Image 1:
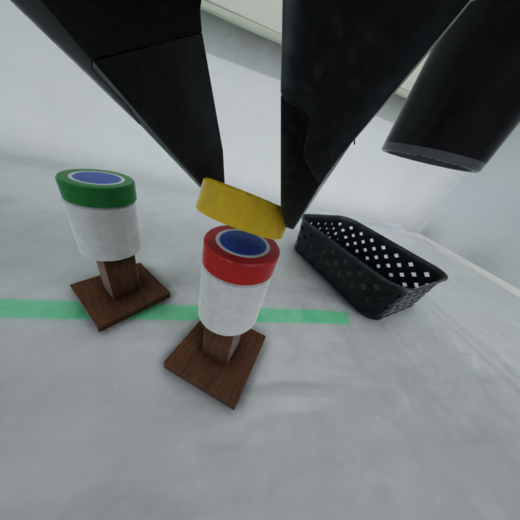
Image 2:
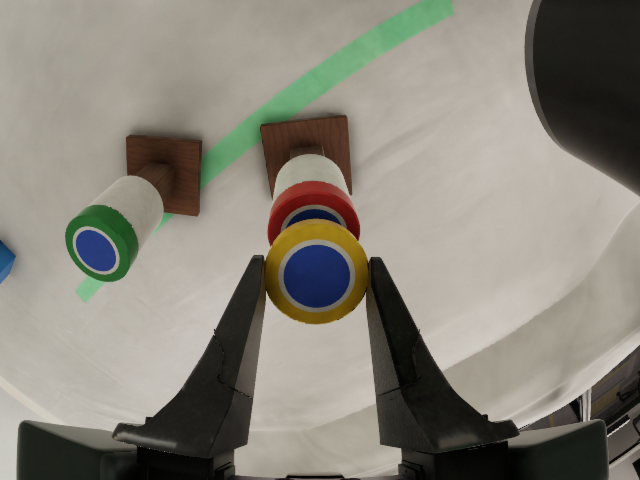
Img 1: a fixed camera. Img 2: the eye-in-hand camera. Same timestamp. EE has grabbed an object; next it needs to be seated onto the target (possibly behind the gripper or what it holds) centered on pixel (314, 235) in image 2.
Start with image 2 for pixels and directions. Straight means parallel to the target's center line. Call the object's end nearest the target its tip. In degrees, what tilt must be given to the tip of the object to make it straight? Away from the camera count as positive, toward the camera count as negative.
-19°

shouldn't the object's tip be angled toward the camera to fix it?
yes

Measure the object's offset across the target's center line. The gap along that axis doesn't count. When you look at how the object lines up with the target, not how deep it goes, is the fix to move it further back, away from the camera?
No

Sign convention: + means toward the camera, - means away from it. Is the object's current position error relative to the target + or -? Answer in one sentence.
The error is -.
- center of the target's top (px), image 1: (243, 241)
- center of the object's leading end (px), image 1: (240, 223)
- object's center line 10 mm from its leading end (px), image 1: (247, 202)
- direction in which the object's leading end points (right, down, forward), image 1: [-0.36, 0.90, 0.25]
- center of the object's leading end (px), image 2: (315, 267)
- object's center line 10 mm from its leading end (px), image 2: (316, 274)
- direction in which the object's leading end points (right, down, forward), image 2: [-0.04, -0.21, 0.98]
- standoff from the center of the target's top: 12.8 mm
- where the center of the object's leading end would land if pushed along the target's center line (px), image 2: (314, 250)
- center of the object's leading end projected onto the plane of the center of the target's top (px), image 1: (235, 247)

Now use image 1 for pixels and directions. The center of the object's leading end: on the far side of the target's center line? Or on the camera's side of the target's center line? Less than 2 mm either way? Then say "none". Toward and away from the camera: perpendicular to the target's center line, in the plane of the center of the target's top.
camera's side

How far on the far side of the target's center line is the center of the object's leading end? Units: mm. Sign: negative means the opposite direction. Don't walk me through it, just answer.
-6.9
